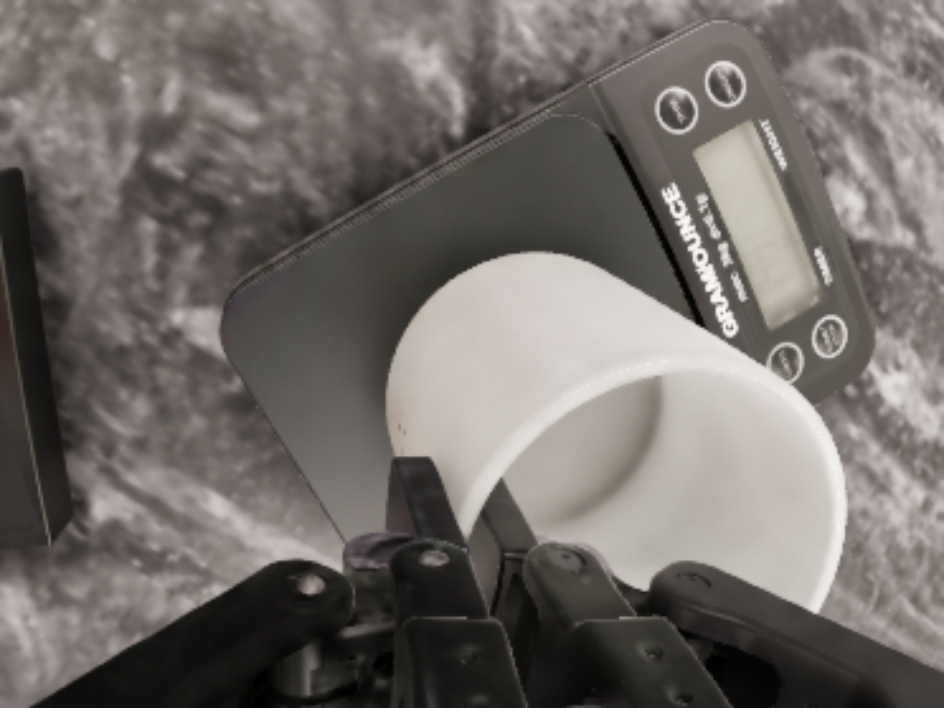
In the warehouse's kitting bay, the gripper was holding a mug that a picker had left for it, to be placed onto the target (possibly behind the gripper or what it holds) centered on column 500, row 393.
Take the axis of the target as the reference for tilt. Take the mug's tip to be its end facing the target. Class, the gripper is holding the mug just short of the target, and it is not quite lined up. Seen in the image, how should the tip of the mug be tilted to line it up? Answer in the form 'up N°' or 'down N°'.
down 3.4°
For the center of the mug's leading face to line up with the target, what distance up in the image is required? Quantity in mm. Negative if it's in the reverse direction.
-4.5
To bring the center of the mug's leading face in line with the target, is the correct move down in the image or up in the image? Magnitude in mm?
down, 4.5 mm
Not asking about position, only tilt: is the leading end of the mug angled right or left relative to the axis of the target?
left
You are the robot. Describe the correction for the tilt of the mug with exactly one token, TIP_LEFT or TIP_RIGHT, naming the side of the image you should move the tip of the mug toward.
TIP_RIGHT
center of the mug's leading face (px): (528, 395)
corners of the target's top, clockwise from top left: (197, 315), (586, 91), (754, 466), (410, 653)
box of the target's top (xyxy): [197, 91, 754, 653]
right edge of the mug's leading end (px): (659, 399)
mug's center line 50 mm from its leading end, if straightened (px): (578, 458)
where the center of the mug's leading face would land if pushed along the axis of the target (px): (515, 378)
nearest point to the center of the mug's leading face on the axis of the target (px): (513, 411)
